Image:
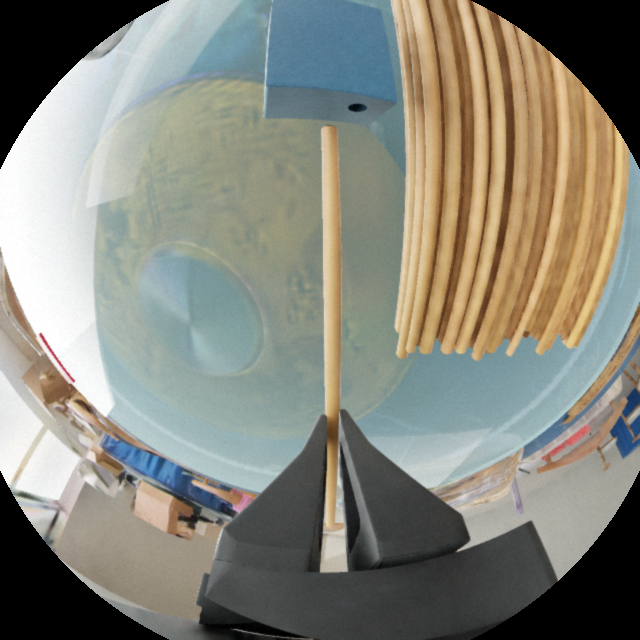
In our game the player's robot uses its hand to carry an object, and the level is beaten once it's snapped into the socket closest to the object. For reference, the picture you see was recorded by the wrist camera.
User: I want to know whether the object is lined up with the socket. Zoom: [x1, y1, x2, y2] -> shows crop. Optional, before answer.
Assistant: [290, 90, 400, 200]
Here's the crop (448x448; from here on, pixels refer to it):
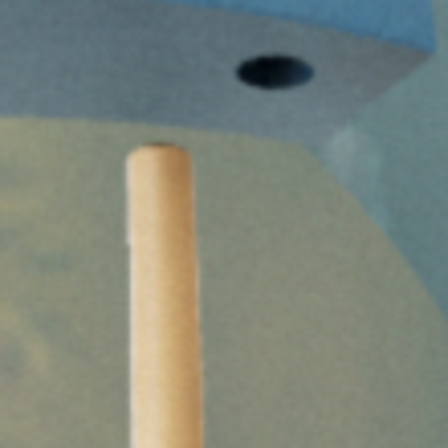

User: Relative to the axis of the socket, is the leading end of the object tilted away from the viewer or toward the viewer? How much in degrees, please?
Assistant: 0 degrees

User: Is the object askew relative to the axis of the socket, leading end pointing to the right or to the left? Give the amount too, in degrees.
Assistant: 0 degrees

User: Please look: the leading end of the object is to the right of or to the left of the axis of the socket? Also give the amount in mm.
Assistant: 10 mm left

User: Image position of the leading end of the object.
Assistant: (160, 150)

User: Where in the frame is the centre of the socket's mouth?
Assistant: (274, 72)

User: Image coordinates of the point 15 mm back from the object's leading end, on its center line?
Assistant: (165, 310)

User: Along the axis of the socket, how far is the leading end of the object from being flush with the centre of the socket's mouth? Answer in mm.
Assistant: 8 mm

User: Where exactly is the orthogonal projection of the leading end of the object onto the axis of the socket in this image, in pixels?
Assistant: (279, 152)

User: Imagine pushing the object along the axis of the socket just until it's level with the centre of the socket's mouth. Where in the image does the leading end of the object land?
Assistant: (157, 71)
